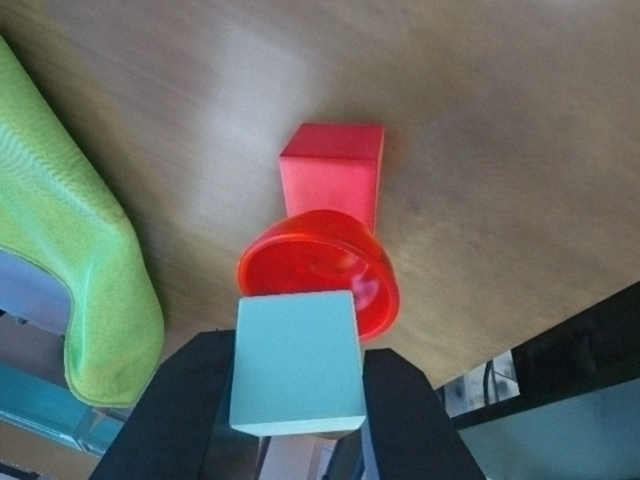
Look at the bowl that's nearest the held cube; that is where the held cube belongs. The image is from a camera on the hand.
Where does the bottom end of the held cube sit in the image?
[300, 313]
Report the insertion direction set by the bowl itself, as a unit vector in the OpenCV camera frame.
[0.22, -0.64, 0.74]
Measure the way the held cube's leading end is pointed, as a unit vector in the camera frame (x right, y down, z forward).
[-0.06, -0.82, 0.56]
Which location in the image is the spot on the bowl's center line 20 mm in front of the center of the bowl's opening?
[295, 361]
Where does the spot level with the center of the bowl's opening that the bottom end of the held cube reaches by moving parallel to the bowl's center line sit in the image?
[314, 271]
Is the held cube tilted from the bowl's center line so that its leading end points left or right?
Left
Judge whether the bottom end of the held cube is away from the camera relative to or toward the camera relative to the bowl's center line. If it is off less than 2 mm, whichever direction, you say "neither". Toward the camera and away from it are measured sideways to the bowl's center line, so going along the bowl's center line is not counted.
Toward
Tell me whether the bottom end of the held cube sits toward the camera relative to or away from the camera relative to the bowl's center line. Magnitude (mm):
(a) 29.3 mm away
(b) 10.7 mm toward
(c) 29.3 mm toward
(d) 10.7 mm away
b
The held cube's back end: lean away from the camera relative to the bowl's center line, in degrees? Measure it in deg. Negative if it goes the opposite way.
11
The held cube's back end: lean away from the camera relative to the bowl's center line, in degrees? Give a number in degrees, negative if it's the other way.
11
